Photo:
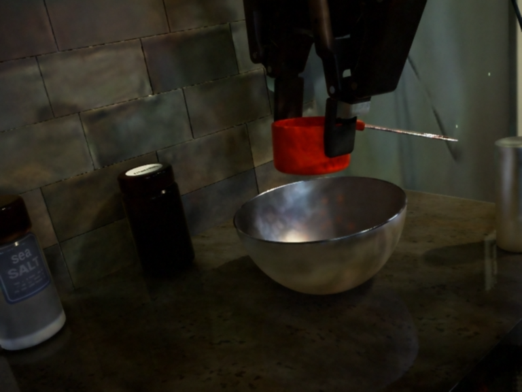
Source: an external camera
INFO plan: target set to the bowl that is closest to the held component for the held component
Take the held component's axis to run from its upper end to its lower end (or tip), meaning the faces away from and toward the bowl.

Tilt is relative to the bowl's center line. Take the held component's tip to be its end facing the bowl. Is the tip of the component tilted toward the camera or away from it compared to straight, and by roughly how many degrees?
Toward the camera, 4°
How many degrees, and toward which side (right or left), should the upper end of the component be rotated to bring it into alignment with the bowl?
6° to the left
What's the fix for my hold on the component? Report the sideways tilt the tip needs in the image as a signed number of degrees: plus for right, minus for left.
6°
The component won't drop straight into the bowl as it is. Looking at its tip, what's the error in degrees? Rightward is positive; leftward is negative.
-6°
